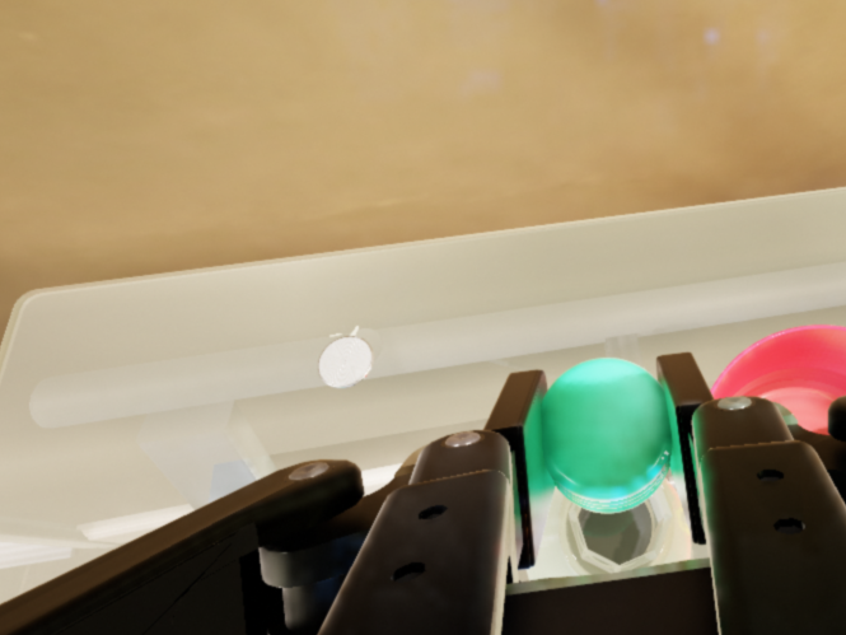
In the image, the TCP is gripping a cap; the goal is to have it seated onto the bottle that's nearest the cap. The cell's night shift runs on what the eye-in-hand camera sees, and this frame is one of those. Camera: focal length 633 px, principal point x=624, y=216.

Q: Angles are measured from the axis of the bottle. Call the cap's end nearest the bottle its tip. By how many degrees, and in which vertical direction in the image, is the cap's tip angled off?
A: 3° down

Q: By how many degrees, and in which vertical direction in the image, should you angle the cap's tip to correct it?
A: 3° up

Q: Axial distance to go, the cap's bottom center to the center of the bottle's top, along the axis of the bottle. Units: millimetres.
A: Can't tell exactly when looking along the axis: roughly 0 to 7 mm. A side view would help.

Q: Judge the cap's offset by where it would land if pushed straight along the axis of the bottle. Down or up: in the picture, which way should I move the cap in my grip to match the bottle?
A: down
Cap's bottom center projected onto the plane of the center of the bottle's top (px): x=608, y=448
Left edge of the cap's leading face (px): x=545, y=445
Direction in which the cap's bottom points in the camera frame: [0.03, 0.56, 0.83]
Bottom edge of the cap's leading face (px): x=608, y=514
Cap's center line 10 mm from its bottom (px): x=606, y=431
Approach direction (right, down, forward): [-0.06, 0.51, 0.86]
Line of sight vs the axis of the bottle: 7 degrees
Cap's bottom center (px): x=609, y=445
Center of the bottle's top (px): x=620, y=514
